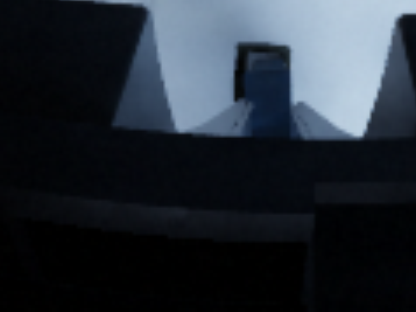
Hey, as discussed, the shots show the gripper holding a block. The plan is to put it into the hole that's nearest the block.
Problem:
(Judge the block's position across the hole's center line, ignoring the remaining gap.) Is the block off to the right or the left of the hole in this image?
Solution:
The right

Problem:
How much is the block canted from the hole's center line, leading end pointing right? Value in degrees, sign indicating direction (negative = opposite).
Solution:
-1

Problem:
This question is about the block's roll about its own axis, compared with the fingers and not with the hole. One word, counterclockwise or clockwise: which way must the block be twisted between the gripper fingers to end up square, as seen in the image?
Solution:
clockwise

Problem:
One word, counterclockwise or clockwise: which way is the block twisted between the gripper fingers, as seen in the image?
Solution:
counterclockwise

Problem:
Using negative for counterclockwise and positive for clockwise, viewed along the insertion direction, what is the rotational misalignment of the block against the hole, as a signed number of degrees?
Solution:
-7°
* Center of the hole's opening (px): (261, 92)
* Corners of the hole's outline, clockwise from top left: (245, 51), (280, 53), (276, 130), (242, 128)
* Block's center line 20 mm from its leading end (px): (270, 136)
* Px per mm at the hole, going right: 4.6
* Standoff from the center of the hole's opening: 1.0 mm
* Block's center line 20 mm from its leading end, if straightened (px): (268, 135)
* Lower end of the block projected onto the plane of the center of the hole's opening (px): (272, 93)
